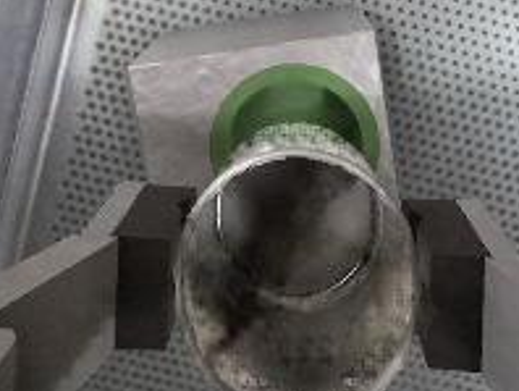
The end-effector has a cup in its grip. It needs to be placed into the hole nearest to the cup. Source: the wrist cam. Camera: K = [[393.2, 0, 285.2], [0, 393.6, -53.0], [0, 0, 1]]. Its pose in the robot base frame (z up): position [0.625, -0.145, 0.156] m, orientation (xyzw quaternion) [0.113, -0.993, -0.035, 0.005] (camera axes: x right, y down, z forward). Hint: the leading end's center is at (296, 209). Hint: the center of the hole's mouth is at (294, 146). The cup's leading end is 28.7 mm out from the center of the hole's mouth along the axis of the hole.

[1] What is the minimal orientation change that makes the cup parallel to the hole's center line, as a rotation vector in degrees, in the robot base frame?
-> [-11, -4, 0]
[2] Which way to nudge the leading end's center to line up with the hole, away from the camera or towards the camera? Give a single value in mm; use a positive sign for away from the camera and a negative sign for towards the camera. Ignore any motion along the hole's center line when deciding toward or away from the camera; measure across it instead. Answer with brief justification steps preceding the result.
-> Leading end at (296, 209), hole at (294, 146)
Gap along the axis ≈ 28.7 mm
Pushed straight in, it lands at (293, 139)
Its miss has a component of 7.6 px towards the camera
Scale that way ≈ 3.18 px/mm
Offset = 7.6 / 3.18 = 2.4 mm
So: 2.4
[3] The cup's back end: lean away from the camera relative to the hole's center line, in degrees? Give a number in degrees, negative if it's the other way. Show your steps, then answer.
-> If it were straight, the cup would be seen about 38° from end-on
It's seen about 26° from end-on
Its back end leans 38 - 26 = 12° towards the camera, so its leading end points away from the camera
So: -12
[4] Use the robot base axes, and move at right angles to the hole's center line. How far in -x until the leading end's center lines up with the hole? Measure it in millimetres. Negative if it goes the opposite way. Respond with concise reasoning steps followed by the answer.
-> Move right ≈ 0.3 mm, along [-0.96, -0.26, 0.00]
Move away from the camera ≈ 2.4 mm, along [-0.26, 0.96, 0.00]
x: 0.3 × -0.96 + 2.4 × -0.26 = -0.9 mm
So: 0.9
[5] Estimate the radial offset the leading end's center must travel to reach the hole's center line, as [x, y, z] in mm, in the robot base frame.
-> [-0.9, 2.2, 0.0]
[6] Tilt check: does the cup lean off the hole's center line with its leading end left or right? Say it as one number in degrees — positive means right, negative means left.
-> 1
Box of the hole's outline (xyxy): [226, 80, 362, 211]
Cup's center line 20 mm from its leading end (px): (296, 267)
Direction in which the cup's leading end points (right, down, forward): [0.02, 0.14, 0.99]
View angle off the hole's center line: 31 deg
